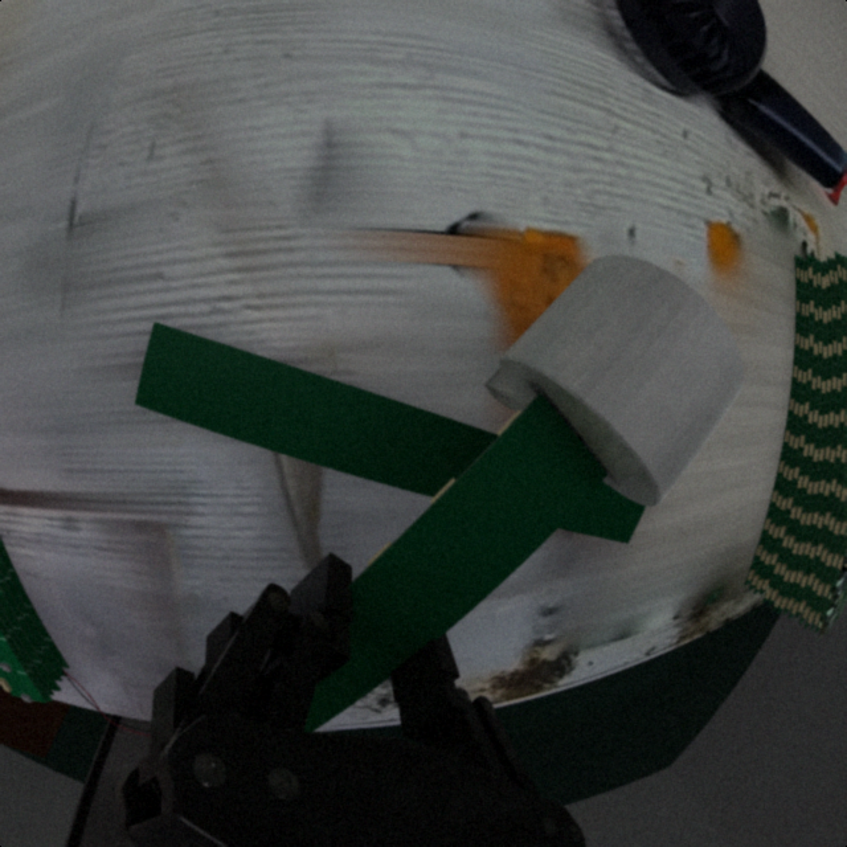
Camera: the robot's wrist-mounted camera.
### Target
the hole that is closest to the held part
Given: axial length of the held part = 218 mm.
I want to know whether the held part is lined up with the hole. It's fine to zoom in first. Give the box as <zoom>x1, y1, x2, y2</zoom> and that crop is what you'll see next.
<zoom>290, 250, 710, 670</zoom>
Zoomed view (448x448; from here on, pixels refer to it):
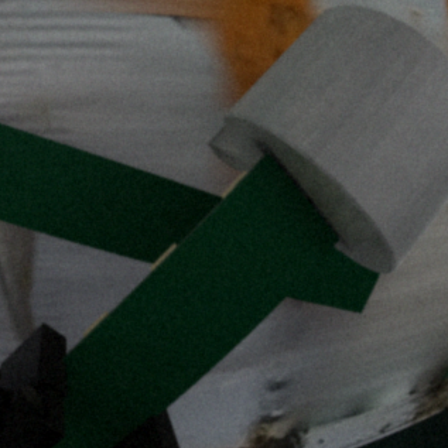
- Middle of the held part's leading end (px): (304, 197)
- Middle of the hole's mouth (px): (305, 197)
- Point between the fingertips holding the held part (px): (86, 392)
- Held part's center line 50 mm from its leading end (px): (152, 350)
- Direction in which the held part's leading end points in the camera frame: [0.69, -0.72, -0.04]
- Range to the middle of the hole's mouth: 10.5 cm
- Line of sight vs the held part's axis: 79 degrees

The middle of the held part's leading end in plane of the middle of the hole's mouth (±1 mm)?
Yes
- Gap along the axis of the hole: 0.4 mm
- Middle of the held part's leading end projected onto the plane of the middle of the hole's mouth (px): (306, 195)
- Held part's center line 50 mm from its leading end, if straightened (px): (153, 352)
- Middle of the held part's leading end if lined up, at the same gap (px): (304, 199)

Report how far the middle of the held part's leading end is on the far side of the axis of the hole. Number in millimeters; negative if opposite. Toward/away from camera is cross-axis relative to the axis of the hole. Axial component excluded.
-2.3
